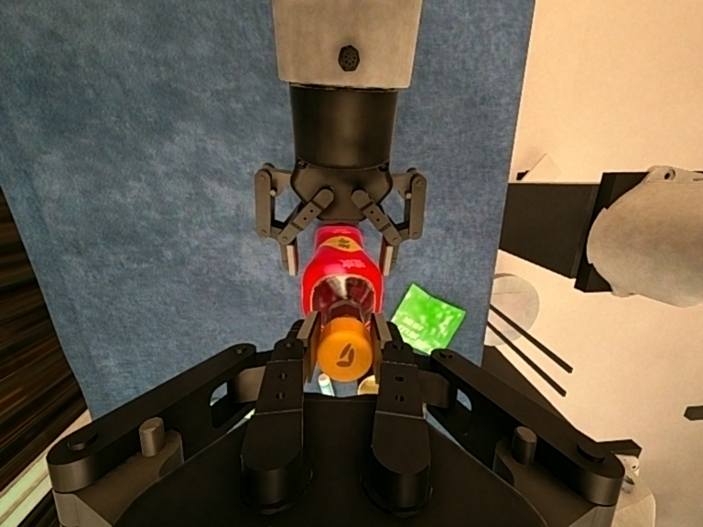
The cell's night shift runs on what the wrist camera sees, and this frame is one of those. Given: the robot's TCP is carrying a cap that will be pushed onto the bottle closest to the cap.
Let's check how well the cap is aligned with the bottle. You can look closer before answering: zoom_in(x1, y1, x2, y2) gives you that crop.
zoom_in(300, 280, 400, 380)
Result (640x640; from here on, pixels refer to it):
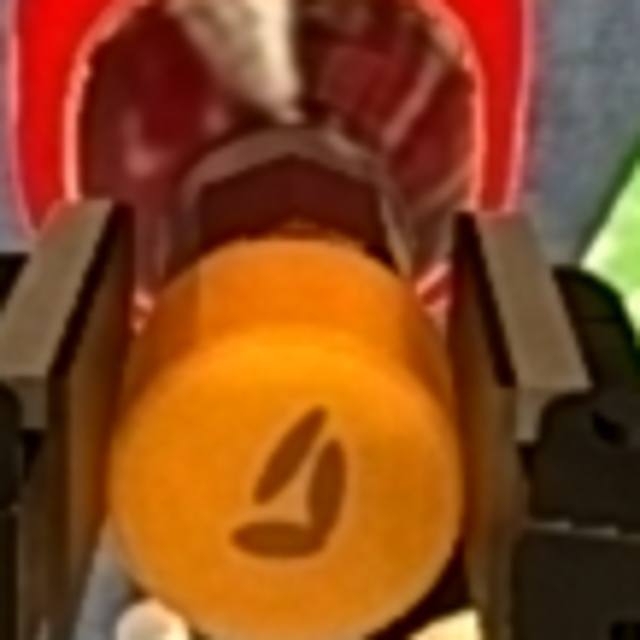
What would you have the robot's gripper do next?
Swing the cap's back end 3° right and 6° farther from the camera, pivoting on its leading end. Shift the cap 2.5 mm closer to the camera. Then slide it straight on.
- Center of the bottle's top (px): [294, 339]
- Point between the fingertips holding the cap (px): [289, 337]
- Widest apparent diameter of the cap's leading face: 330 px
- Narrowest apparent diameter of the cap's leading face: 301 px
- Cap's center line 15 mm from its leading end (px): [285, 479]
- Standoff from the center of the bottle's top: 4.6 mm
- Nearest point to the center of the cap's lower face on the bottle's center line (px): [296, 366]
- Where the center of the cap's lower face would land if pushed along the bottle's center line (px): [285, 363]
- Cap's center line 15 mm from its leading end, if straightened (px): [296, 494]
